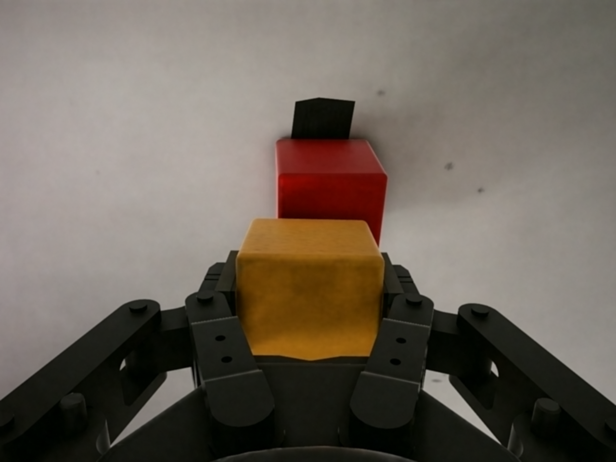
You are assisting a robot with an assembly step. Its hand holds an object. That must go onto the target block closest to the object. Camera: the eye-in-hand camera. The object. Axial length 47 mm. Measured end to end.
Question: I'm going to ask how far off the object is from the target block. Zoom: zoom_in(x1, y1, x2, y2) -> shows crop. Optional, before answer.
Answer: zoom_in(170, 120, 460, 410)
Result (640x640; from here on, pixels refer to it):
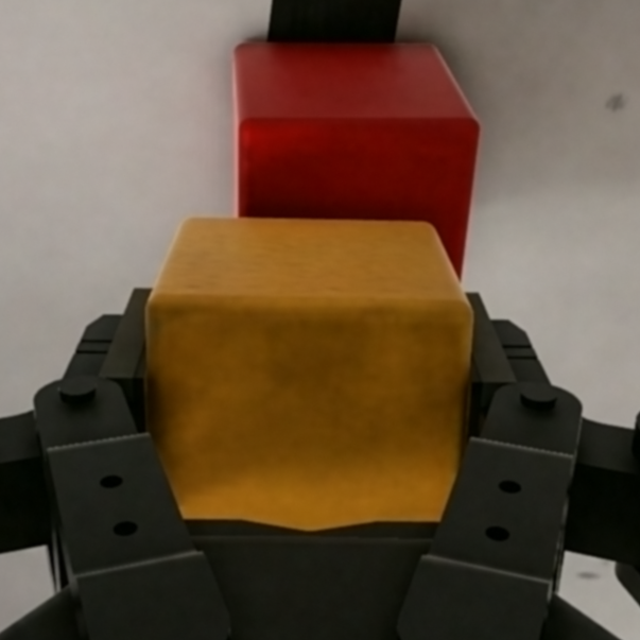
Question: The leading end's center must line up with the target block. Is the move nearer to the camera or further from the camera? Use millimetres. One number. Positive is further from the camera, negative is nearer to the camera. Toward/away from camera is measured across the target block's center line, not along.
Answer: -10.5
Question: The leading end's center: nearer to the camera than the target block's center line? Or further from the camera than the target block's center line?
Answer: further
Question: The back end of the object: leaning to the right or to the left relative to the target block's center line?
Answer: left
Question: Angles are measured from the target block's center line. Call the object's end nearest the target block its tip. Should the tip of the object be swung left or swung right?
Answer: It should be swung left.
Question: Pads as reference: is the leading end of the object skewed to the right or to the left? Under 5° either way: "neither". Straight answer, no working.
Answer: neither
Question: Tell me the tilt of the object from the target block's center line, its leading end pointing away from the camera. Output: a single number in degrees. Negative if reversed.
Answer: 14
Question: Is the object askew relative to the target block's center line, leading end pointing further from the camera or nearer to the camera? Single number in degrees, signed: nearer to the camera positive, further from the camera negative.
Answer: -14
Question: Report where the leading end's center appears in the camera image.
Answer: x=304, y=335
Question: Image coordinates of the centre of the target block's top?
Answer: x=355, y=232
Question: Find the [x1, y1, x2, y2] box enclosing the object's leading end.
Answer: [181, 214, 434, 448]
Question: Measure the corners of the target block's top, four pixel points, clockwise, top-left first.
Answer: x=239, y=124, x=482, y=123, x=456, y=328, x=239, y=332
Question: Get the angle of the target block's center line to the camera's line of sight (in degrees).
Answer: 30
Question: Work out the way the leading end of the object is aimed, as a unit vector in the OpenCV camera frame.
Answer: [0.00, -0.28, 0.96]
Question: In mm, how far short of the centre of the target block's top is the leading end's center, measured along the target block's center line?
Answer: 16.7 mm
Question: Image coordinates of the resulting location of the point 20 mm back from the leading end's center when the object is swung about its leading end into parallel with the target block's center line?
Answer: x=314, y=401
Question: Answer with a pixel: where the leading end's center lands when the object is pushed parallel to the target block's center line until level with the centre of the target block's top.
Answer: x=298, y=289
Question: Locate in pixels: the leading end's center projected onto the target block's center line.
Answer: x=366, y=276
